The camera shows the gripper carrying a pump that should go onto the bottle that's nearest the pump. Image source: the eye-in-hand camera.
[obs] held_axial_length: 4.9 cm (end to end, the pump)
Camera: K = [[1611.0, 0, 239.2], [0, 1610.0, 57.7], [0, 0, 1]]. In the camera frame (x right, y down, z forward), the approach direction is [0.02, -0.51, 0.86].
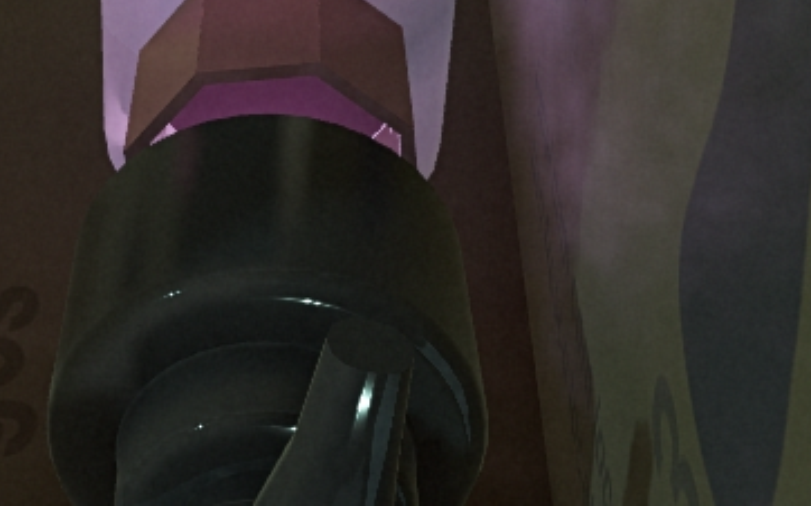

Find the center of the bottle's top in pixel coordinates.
(273, 190)
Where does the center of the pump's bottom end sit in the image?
(267, 277)
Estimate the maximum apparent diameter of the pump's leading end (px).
387 px
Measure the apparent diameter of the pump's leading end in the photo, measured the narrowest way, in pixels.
306 px
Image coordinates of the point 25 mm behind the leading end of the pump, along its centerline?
(266, 478)
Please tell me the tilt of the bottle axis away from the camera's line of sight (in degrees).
35°
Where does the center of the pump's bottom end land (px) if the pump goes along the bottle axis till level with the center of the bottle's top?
(268, 205)
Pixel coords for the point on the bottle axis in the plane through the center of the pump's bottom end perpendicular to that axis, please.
(272, 262)
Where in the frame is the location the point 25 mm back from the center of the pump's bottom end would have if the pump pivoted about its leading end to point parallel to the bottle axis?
(264, 479)
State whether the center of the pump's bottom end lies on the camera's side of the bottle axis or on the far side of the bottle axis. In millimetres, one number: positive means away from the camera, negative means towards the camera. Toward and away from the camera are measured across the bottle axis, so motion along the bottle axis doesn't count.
+2
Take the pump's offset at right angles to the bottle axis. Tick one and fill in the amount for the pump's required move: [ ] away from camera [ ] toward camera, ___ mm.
Toward camera, 2 mm
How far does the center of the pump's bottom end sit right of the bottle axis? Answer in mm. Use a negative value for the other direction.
0
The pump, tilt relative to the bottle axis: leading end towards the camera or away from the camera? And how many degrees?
0°
